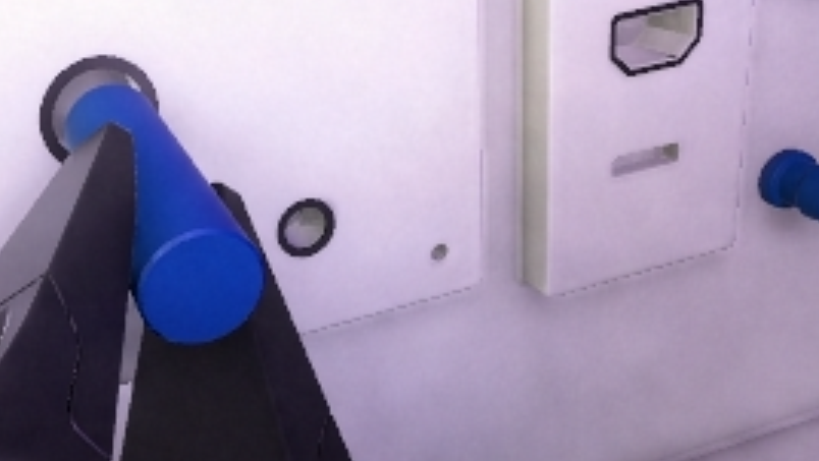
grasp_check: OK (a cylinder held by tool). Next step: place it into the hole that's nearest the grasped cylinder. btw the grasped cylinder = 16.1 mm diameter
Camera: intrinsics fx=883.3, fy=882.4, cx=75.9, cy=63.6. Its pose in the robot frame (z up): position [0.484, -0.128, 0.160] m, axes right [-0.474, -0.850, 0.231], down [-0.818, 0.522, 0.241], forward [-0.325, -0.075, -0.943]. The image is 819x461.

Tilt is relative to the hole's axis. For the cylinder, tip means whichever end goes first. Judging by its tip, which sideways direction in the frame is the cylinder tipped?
Right
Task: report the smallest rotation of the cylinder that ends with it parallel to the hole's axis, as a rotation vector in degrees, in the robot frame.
[5, 4, 0]
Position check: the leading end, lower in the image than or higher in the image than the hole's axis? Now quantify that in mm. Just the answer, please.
Lower, 0.2 mm
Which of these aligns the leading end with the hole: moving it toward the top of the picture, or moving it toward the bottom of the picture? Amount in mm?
Up, 0.2 mm
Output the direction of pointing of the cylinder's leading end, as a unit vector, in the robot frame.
[0.06, -0.08, -0.99]
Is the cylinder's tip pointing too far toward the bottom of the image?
No
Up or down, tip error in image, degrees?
Up 5°
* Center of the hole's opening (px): (99, 115)
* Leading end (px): (109, 126)
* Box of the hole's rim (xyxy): [52, 68, 145, 161]
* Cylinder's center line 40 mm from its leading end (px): (180, 249)
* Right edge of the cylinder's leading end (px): (155, 124)
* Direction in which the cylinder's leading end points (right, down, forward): [-0.19, -0.33, 0.92]
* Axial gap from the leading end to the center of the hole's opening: 6.0 mm
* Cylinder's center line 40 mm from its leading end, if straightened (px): (193, 222)
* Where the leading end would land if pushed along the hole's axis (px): (100, 116)
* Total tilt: 6°
